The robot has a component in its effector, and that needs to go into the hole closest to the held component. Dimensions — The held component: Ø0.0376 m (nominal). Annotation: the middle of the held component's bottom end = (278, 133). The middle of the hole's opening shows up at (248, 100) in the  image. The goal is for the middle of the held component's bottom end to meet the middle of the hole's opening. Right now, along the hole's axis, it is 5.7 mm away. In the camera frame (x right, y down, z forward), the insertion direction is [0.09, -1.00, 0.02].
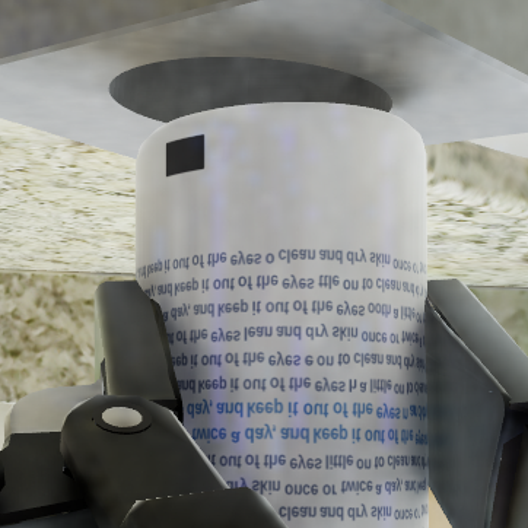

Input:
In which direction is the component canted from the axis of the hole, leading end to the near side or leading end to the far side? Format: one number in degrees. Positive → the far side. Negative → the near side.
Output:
0
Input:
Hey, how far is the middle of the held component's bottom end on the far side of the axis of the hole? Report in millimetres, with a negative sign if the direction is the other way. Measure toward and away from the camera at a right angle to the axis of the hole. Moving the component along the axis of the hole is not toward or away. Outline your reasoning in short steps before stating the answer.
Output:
Leading end at (278, 133), hole at (248, 100)
Gap along the axis ≈ 5.7 mm
Pushed straight in, it lands at (281, 90)
Its miss has a component of 11.4 px to the near side
Scale that way ≈ 2.07 px/mm
Offset = 11.4 / 2.07 = 5.5 mm
Final answer: -5.5
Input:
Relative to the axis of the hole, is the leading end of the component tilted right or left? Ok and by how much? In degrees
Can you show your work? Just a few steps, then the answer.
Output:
Leading end at (278, 133)
30 mm back along its center line: (278, 360)
If it were straight, that would be at (257, 359)
The difference has a component of 20.8 px right
At about 7.71 px/mm, that's 20.8 / 7.71 = 2.7 mm
Its back end leans asin(2.7 / 30) = 5° that way, so its leading end points left
Final answer: left, 5°
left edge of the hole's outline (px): (109, 92)
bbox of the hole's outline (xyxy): [108, 56, 392, 135]
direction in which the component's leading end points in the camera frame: [0.01, -1.00, 0.04]
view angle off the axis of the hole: 75°
